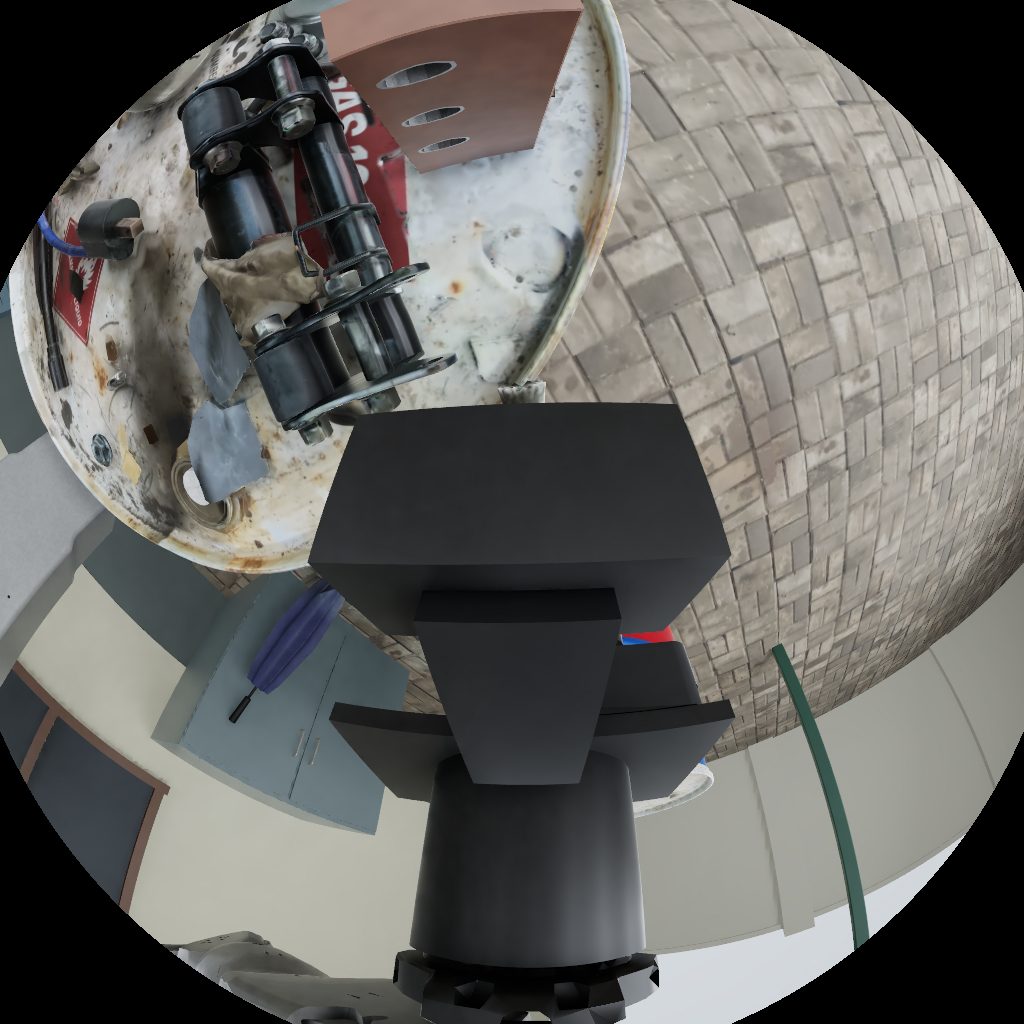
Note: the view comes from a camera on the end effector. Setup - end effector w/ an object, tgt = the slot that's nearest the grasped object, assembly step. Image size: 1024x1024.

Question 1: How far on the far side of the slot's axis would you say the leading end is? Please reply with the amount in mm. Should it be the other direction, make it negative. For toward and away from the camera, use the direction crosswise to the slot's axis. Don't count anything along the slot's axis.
-7
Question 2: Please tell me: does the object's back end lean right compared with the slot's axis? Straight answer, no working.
No
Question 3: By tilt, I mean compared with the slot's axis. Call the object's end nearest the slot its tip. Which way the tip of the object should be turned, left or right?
It should be turned to the left.
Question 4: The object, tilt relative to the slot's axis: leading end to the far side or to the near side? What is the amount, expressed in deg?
Near side, 3°
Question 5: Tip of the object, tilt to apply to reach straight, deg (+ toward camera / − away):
-3°
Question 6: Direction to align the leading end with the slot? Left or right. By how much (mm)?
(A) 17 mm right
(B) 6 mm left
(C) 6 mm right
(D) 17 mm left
B
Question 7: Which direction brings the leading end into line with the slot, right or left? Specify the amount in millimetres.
Left, 6 mm
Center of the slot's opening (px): x=432, y=115
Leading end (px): x=521, y=382
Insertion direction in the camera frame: [-0.22, -0.80, -0.55]
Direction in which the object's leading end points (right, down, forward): [-0.06, -0.80, -0.60]
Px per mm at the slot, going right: 3.1
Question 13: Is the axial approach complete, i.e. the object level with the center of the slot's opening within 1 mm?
No
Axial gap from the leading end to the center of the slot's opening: 102 mm
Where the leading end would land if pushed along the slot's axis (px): x=448, y=102
